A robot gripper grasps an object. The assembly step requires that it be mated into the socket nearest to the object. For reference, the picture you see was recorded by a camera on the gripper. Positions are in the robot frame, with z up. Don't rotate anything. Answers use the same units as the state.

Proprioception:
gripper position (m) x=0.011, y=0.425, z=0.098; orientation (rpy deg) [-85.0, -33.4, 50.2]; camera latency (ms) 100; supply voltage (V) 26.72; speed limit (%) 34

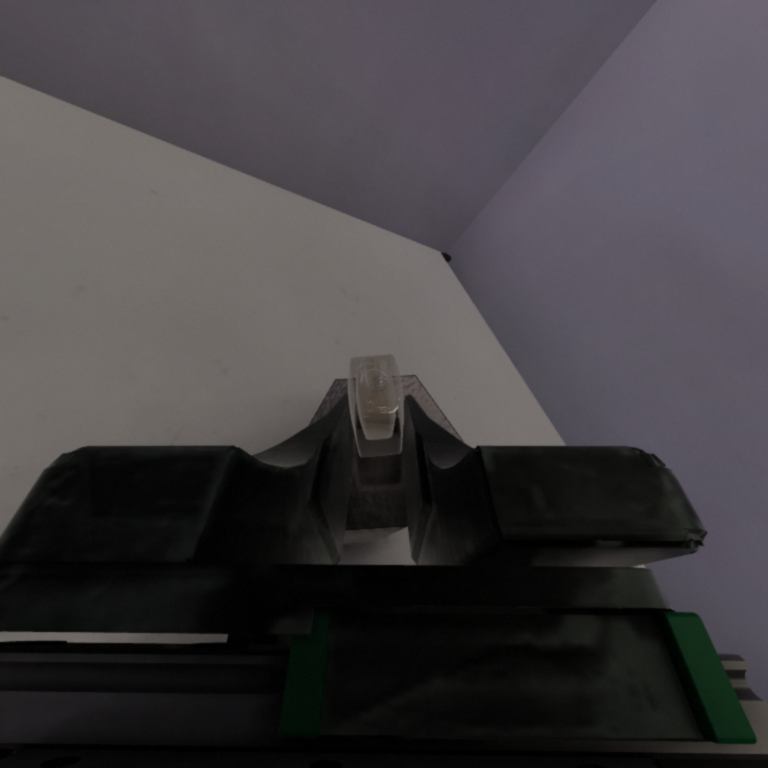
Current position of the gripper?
x=0.011, y=0.425, z=0.098
